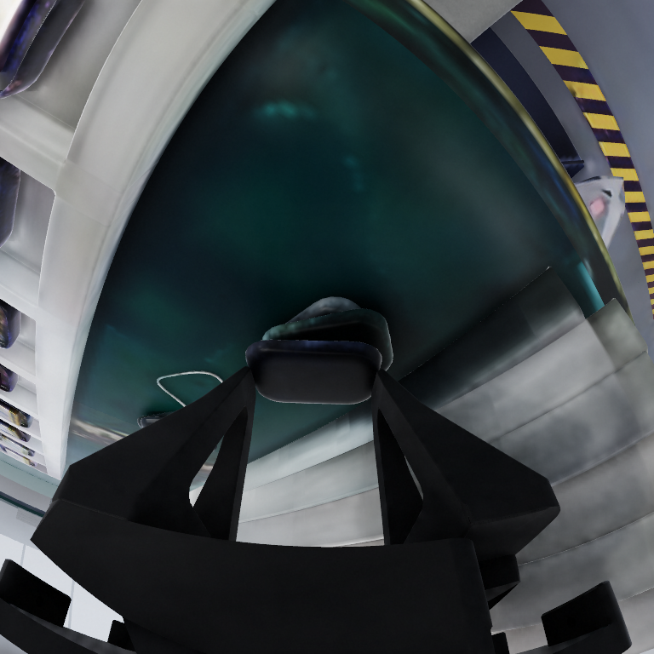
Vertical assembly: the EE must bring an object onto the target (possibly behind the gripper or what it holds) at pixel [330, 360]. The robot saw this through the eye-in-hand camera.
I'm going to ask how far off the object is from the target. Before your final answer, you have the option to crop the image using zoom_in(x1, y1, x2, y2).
zoom_in(180, 160, 440, 420)
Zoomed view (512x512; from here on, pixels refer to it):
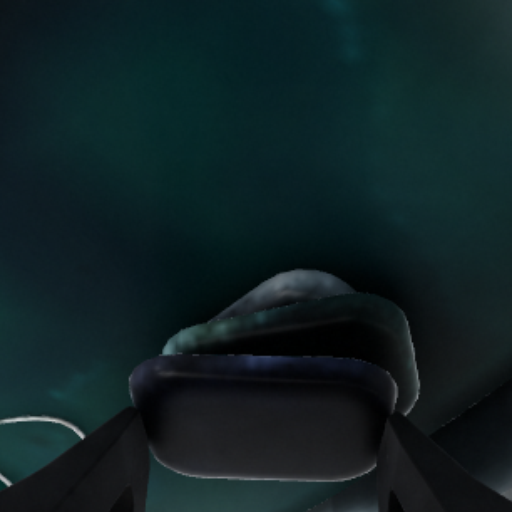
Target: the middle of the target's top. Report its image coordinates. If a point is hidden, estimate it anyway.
(296, 394)
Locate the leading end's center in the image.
(263, 420)
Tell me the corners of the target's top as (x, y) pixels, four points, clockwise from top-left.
(154, 357), (394, 308), (418, 424), (221, 458)
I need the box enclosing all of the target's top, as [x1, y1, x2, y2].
[154, 308, 418, 458]
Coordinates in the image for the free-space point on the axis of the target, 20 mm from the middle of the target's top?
(300, 487)
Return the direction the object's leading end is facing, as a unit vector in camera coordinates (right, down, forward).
[0.03, -0.76, 0.65]
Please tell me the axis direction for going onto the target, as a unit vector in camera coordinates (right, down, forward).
[-0.03, -0.73, 0.68]
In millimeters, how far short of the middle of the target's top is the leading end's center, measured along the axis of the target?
6 mm
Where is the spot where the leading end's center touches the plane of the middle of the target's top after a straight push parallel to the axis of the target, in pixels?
(263, 392)
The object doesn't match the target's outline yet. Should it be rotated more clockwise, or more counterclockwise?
It should be rotated more counterclockwise.
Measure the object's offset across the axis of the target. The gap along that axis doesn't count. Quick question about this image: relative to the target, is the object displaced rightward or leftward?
It's displaced leftward.
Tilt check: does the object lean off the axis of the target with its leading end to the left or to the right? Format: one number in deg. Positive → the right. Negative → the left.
+3
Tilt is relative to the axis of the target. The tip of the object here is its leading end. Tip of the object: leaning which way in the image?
Right
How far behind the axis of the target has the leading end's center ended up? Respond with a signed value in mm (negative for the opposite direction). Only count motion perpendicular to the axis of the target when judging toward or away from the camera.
-1
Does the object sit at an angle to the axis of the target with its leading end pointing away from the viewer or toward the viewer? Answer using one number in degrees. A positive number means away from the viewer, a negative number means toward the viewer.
-3
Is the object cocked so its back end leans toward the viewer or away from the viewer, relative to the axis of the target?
Away
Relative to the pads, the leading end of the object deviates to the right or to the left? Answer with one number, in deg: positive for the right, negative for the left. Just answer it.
+1
